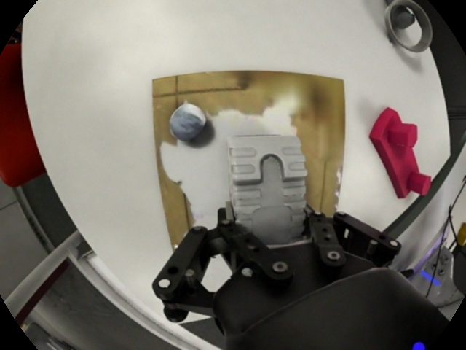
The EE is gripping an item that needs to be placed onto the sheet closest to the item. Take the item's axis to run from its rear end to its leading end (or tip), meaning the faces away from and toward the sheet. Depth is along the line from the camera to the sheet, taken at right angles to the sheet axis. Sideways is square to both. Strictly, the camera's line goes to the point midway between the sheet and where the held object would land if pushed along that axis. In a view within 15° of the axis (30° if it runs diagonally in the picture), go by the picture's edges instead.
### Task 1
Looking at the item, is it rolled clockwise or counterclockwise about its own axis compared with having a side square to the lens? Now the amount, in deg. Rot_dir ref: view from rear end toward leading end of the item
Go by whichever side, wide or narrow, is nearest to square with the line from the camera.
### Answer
Clockwise, 23 degrees
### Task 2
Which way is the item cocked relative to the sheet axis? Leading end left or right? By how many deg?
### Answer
0 degrees
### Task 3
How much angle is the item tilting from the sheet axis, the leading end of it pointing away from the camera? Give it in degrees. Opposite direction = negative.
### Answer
0
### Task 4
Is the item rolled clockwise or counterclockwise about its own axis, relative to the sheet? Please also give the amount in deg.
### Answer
Counterclockwise, 1 degree
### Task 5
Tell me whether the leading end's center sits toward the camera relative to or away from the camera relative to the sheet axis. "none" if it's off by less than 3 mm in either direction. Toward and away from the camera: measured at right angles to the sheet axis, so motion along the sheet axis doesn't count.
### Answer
Toward
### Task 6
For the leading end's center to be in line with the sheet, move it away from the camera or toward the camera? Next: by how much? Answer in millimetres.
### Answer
Away, 11 mm
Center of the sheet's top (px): (258, 209)
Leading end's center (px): (257, 205)
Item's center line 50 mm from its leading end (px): (269, 230)
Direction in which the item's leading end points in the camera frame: [-0.06, -0.24, 0.97]
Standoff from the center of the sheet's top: 10 mm
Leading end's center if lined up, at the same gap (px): (260, 213)
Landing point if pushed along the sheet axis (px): (255, 201)
